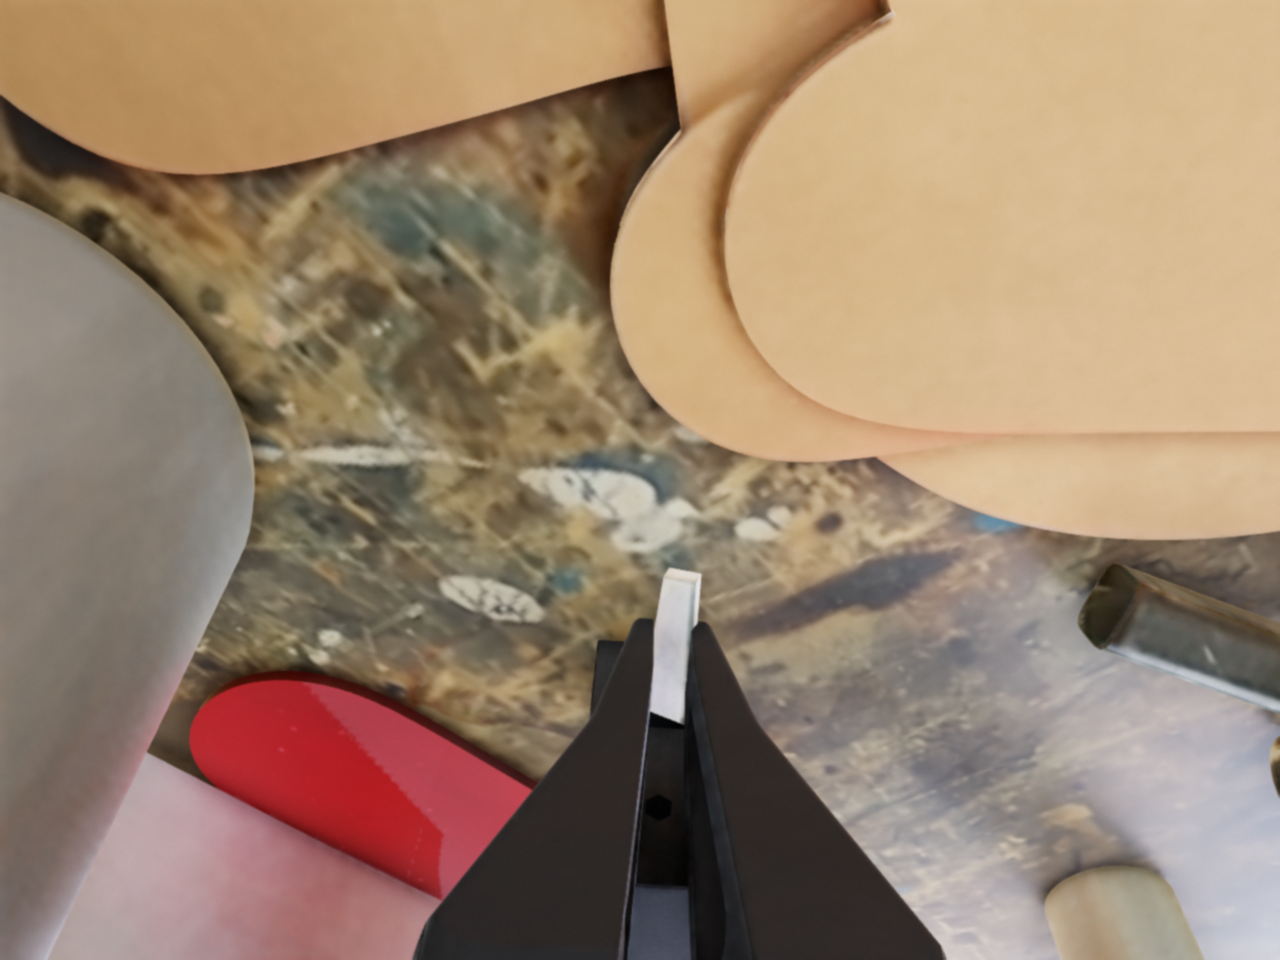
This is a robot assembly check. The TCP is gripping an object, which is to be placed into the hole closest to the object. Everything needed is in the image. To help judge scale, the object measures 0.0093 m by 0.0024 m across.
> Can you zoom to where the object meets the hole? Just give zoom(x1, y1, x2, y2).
zoom(560, 550, 790, 780)
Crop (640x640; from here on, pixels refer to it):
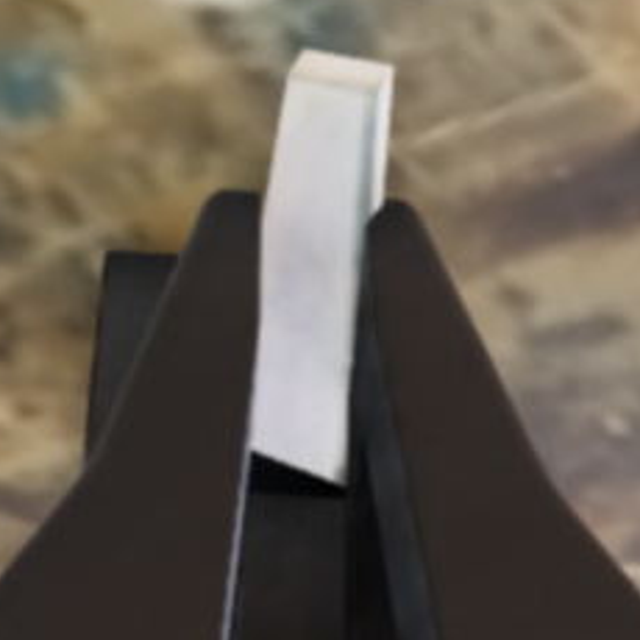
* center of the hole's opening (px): (281, 464)
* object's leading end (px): (291, 451)
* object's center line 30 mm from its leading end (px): (328, 151)
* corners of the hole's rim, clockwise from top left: (197, 428), (367, 439), (368, 500), (193, 489)
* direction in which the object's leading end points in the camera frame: [-0.06, 0.78, 0.62]
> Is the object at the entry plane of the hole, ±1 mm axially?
no
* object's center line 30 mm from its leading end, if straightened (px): (321, 138)
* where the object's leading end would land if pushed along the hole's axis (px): (288, 491)
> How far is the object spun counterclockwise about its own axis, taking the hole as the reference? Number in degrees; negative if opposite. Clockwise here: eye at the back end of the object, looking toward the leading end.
-23
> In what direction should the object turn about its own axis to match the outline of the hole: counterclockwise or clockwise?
counterclockwise
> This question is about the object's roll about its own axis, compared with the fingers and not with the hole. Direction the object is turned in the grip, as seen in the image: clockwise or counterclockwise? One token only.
clockwise
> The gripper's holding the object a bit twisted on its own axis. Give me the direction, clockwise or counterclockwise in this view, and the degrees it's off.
Clockwise, 23°
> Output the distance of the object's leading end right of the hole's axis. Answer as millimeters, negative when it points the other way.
+0.6
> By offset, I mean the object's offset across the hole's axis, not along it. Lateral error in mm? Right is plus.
0.6 mm
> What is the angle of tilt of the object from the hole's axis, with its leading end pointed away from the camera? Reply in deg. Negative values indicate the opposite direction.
+2
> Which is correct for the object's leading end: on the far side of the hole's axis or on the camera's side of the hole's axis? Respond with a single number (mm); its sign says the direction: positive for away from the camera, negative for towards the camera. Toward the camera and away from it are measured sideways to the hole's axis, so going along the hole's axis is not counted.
-2.3
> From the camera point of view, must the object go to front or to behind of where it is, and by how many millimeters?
To behind, 2.3 mm
